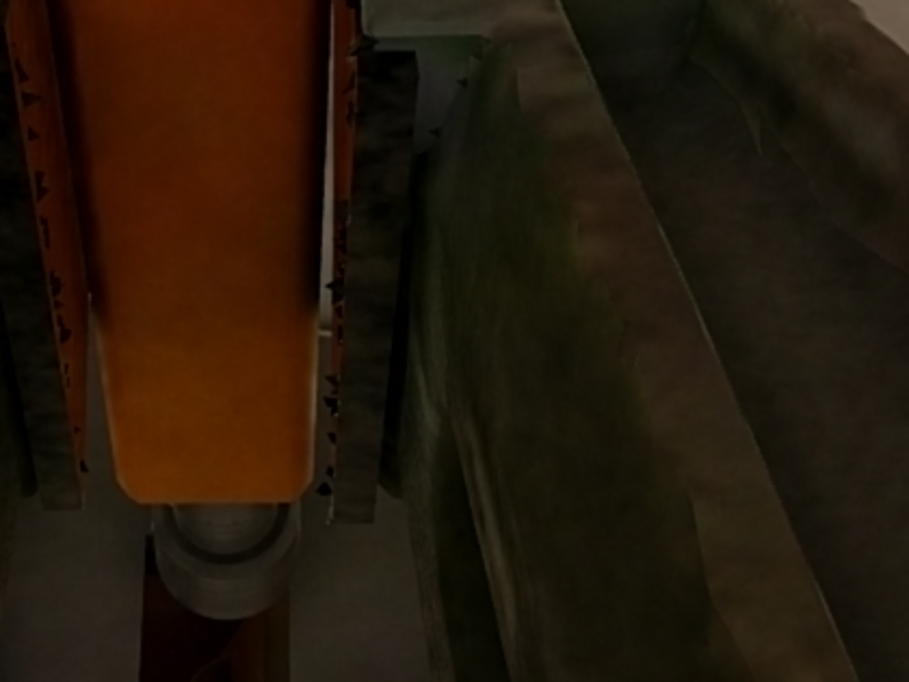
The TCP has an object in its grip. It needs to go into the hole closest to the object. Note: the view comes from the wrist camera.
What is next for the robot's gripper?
Tilt the object's tail end 15° right, pivoting on its leading end. Move the object 2.6 mm right and 1.9 mm up in the image. Then guide it straight in.

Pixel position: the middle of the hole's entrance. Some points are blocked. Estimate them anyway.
(216, 615)

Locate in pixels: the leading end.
(227, 554)

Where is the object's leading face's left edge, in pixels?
(156, 553)

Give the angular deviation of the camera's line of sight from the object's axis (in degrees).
22°

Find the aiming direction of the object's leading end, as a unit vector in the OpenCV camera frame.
[0.01, 0.60, 0.80]

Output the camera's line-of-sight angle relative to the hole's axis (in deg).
26°

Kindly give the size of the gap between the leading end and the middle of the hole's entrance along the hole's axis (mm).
12.8 mm

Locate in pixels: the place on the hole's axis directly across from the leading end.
(271, 528)

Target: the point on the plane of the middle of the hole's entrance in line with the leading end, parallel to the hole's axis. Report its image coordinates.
(175, 640)
